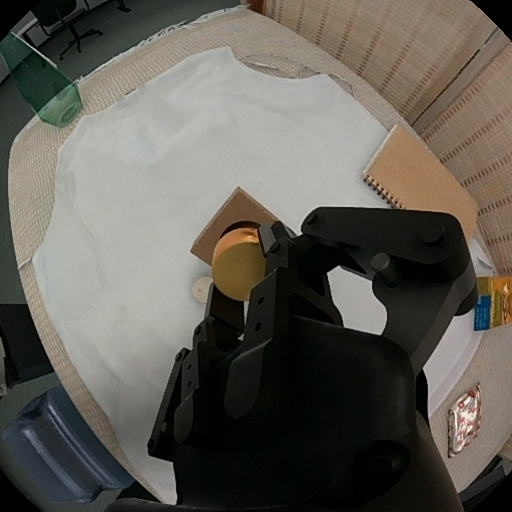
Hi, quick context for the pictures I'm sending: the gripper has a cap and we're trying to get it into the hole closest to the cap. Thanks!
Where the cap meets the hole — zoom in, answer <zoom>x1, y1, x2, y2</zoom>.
<zoom>180, 150, 310, 280</zoom>
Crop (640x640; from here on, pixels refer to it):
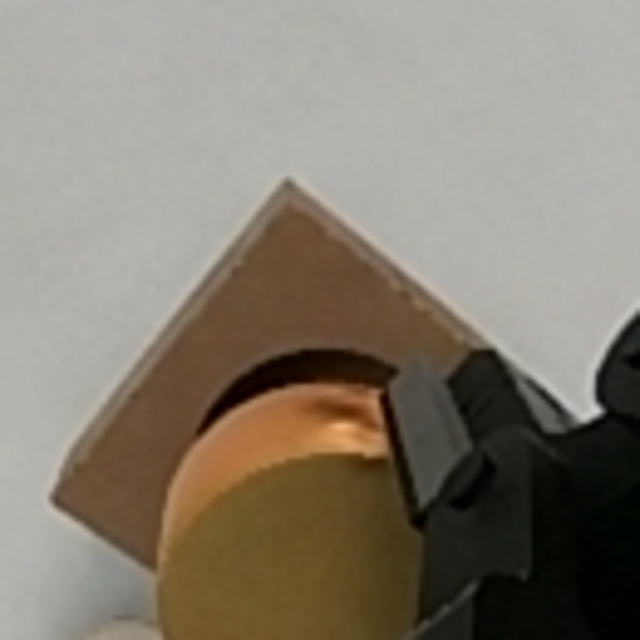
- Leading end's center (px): (325, 534)
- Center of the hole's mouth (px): (322, 474)
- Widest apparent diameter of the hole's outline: 262 px
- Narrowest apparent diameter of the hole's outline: 239 px
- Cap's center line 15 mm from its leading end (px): (331, 593)
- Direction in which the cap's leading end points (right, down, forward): [-0.09, -0.44, 0.89]
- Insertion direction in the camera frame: [-0.09, -0.44, 0.89]
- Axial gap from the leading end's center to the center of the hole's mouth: 35.0 mm
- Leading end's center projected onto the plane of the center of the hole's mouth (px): (313, 431)
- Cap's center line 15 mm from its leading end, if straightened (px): (331, 592)
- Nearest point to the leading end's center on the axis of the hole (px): (336, 583)
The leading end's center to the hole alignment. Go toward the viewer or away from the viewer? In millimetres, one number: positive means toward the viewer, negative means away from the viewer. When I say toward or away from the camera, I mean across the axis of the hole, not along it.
-7.3
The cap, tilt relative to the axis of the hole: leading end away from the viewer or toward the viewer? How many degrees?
0 degrees
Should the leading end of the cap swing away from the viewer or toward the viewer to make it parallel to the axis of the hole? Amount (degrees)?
0 degrees
